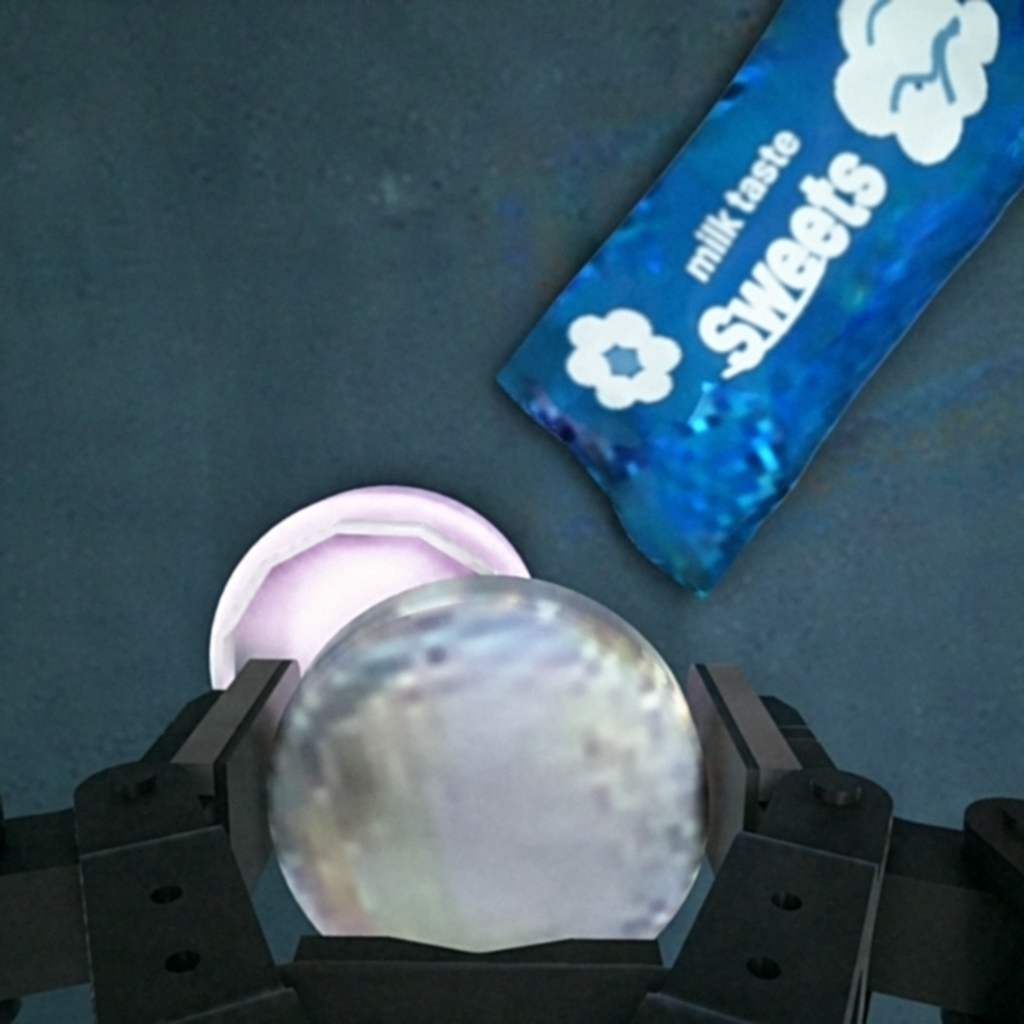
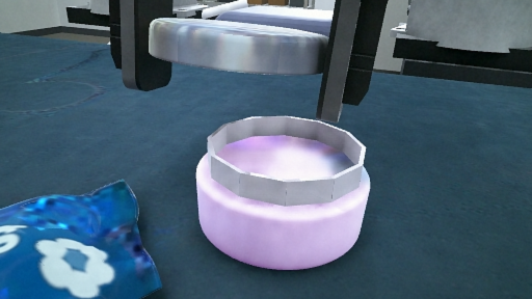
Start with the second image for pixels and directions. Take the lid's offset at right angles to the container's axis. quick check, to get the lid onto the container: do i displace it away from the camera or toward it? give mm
toward the camera, 10.9 mm
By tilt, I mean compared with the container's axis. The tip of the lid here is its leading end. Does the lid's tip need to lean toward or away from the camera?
It needs to lean away from the camera.
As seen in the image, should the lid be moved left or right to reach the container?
Right
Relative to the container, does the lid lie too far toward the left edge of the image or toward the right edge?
It lies too far toward the left edge.
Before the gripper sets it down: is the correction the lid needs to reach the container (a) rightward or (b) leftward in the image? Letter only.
a
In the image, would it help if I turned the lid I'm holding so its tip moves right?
Yes
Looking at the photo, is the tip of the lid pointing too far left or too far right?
It's pointing too far left.
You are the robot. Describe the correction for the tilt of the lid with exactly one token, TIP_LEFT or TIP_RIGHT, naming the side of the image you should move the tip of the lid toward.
TIP_RIGHT
